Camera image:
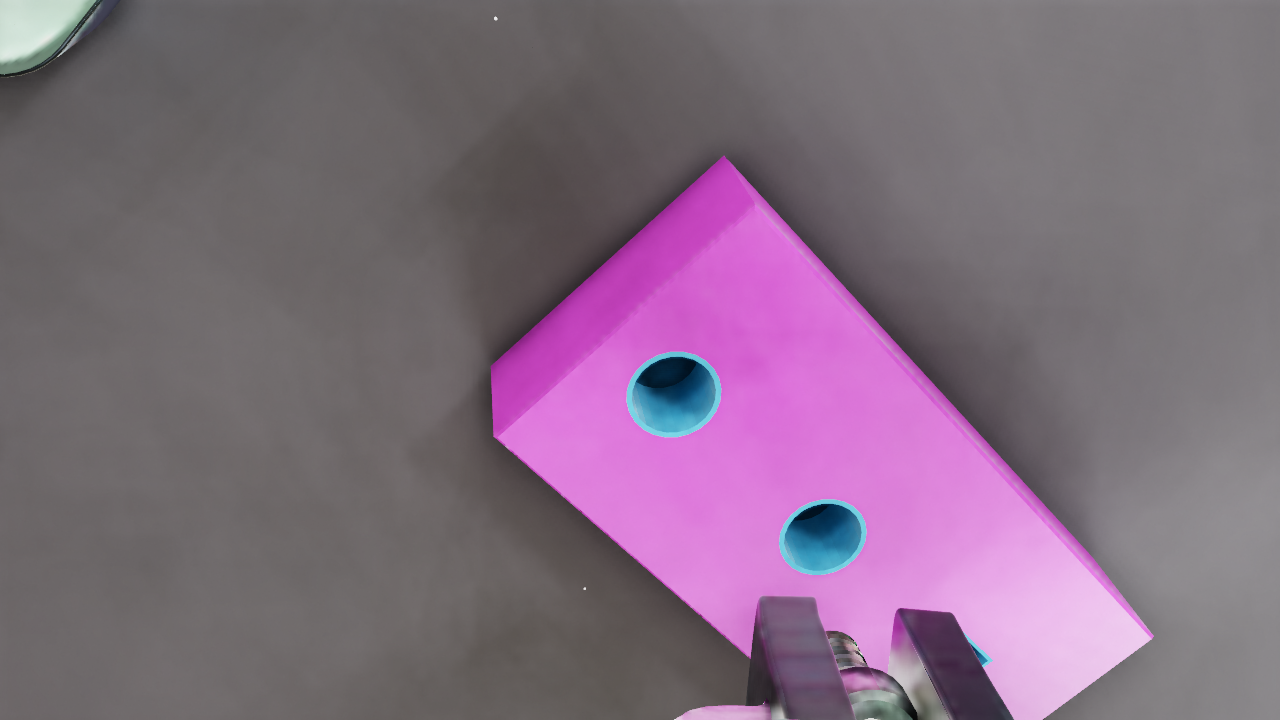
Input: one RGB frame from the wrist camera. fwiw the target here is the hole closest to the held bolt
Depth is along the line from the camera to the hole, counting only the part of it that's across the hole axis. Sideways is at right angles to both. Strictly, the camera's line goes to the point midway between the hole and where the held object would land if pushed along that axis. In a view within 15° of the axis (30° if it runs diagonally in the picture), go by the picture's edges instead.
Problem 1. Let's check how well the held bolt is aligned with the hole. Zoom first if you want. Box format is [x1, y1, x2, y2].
[580, 370, 930, 720]
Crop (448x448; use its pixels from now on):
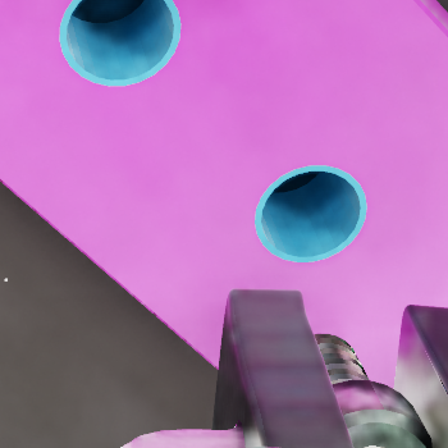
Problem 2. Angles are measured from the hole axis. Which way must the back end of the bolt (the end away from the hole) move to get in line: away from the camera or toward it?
Away from the camera
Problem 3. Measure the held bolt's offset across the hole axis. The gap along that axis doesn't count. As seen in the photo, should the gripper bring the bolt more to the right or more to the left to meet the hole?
It should bring it more to the right.
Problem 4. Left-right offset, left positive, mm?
5.6 mm
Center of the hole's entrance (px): (310, 214)
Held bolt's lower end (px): (320, 369)
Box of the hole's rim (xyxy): [261, 171, 360, 257]
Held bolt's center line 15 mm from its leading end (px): (351, 437)
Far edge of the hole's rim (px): (326, 252)
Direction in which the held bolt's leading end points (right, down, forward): [-0.05, -0.19, 0.98]
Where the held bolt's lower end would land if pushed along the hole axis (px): (265, 231)
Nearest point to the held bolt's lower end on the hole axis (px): (372, 350)
